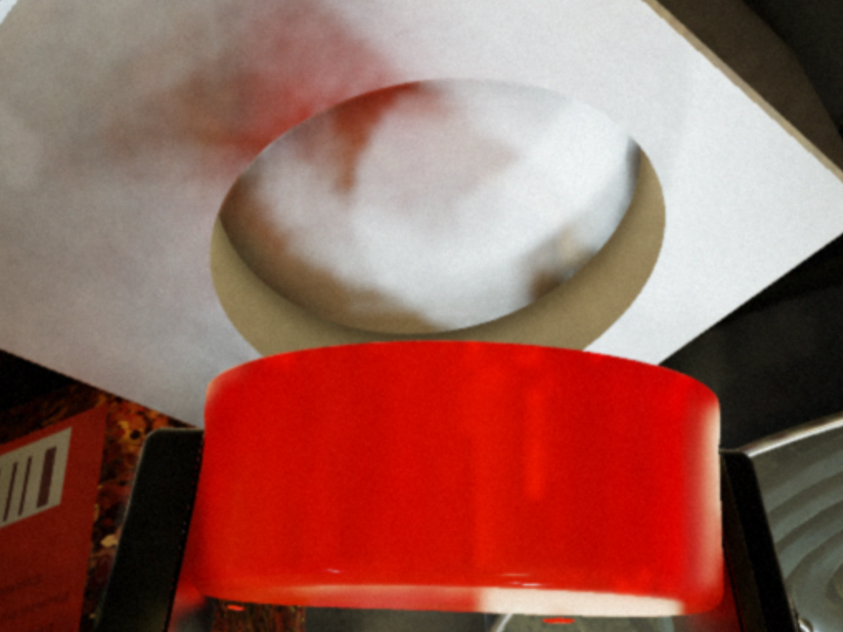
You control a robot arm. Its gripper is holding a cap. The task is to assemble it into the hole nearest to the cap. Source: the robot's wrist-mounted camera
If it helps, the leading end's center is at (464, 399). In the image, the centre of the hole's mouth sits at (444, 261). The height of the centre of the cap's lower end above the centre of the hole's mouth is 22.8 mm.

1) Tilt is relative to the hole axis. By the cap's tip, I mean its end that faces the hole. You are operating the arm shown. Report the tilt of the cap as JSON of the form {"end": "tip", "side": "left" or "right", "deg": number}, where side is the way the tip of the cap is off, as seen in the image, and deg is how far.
{"end": "tip", "side": "right", "deg": 10}
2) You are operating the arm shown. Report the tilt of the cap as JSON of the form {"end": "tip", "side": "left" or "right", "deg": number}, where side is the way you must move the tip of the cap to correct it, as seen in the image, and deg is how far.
{"end": "tip", "side": "left", "deg": 10}
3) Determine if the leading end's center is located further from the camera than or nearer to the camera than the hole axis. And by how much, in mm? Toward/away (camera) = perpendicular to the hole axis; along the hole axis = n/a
Nearer, 0.1 mm
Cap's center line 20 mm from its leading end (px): (458, 580)
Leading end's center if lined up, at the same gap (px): (464, 399)
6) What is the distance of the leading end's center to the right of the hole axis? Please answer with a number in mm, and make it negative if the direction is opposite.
0.0
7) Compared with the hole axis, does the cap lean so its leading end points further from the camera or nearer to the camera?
Nearer
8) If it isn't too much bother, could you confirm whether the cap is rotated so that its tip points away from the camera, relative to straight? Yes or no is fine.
No
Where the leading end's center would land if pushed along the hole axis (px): (444, 261)
